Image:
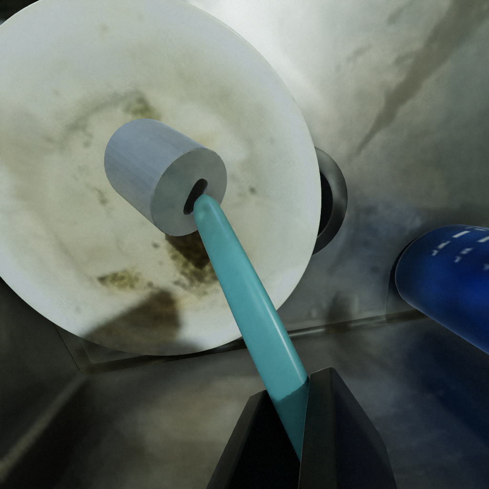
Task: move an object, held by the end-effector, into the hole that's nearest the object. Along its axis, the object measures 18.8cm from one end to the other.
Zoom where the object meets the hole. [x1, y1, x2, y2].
[140, 150, 330, 340]
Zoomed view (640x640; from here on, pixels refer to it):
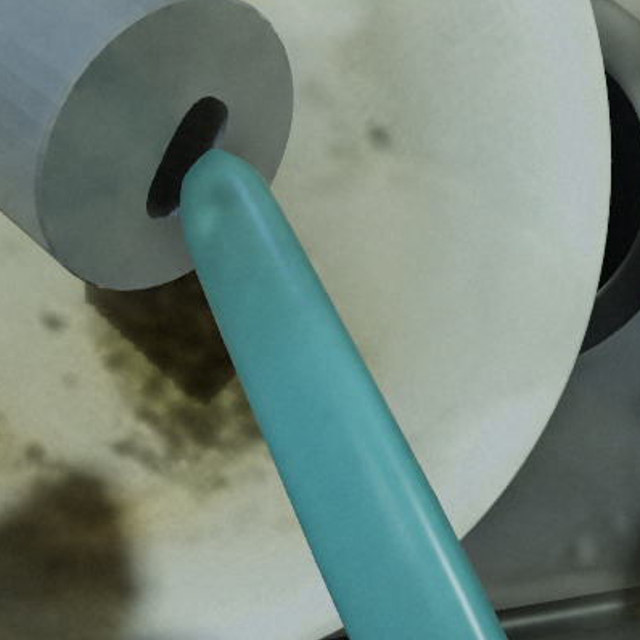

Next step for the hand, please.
Swing the object's tail end 22.6° toward the top of the picture and 8.8° away from the viewer, pivoting on its leading end. Then slide it straight in.
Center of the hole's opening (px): (188, 161)
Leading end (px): (202, 164)
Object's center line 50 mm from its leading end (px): (350, 477)
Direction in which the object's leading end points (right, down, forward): [-0.43, -0.81, 0.40]
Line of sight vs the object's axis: 47.5°
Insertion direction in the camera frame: [-0.76, -0.56, 0.32]
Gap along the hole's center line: 2.4 mm
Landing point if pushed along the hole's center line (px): (191, 156)
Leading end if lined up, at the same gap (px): (198, 169)
